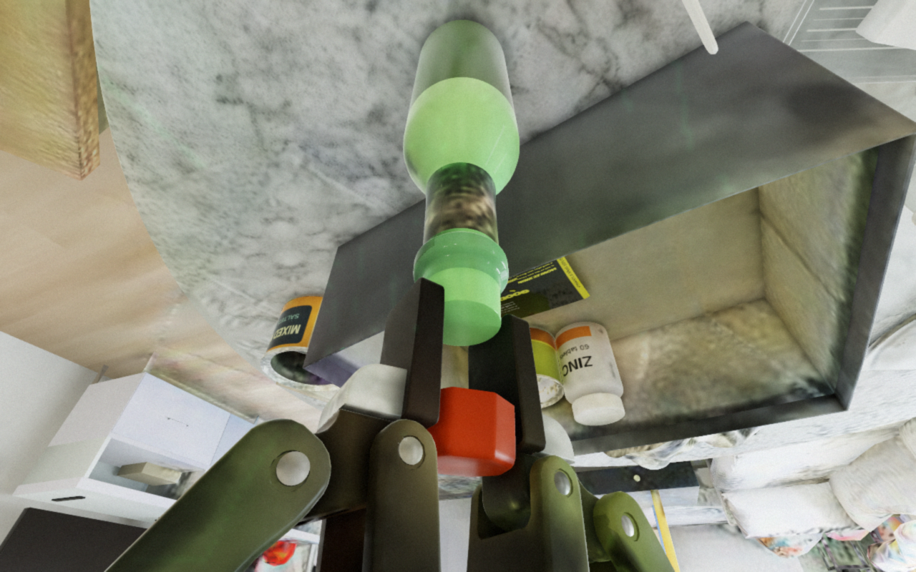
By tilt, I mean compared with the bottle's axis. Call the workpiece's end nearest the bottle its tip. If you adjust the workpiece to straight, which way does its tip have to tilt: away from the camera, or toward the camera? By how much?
Away from the camera, 5 degrees
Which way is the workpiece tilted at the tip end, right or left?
Right
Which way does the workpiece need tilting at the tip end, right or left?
Left
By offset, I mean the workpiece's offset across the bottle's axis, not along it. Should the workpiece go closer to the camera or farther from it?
Closer
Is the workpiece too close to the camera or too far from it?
Too far
